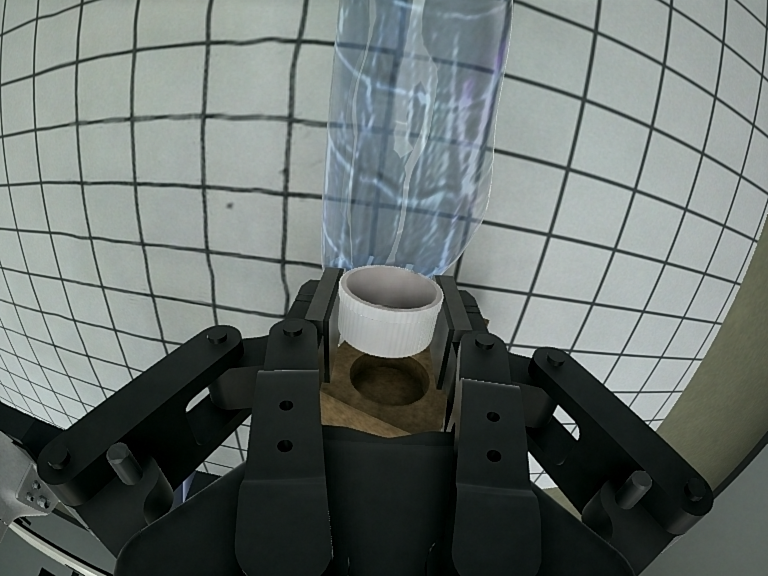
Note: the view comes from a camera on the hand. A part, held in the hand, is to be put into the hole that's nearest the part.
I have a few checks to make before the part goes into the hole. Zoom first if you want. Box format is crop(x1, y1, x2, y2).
crop(250, 260, 490, 500)
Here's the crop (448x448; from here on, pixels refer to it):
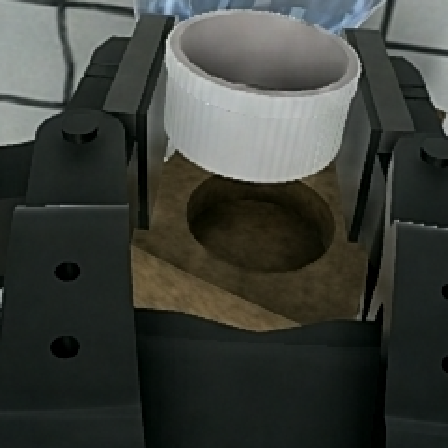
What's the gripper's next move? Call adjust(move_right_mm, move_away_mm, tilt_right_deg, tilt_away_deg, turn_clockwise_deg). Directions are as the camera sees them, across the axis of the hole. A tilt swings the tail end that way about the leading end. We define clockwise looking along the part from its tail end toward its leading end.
adjust(4.7, 9.8, 1, -4, 0)
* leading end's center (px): [251, 132]
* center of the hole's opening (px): [261, 216]
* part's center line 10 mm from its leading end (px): [259, 82]
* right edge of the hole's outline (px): [335, 229]
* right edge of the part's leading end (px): [338, 147]
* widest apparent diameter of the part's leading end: 177 px
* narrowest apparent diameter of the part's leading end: 95 px
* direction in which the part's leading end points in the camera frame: [-0.13, 0.89, 0.43]
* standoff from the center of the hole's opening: 28 mm
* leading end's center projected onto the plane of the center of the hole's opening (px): [232, 245]
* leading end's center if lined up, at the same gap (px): [283, 106]
